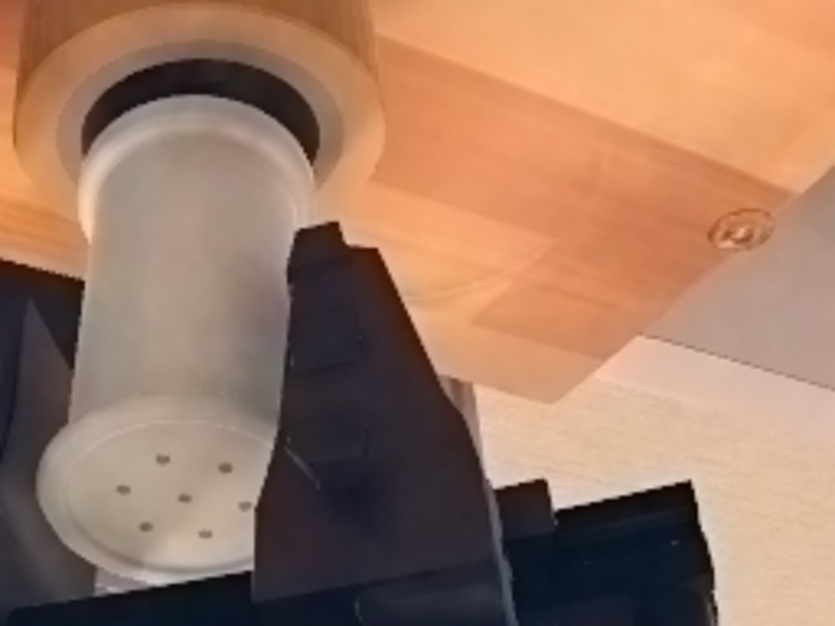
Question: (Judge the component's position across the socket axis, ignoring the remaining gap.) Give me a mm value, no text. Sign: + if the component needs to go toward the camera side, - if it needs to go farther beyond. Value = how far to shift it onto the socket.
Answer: 2.3
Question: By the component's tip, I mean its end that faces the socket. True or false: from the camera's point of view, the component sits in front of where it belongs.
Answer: False
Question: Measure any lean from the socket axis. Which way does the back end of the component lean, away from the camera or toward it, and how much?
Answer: Toward the camera, 12 degrees.
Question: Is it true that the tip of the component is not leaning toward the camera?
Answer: Yes
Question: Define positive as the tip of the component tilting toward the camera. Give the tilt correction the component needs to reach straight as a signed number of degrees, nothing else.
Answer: 12
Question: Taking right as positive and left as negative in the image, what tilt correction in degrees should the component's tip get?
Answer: -2°
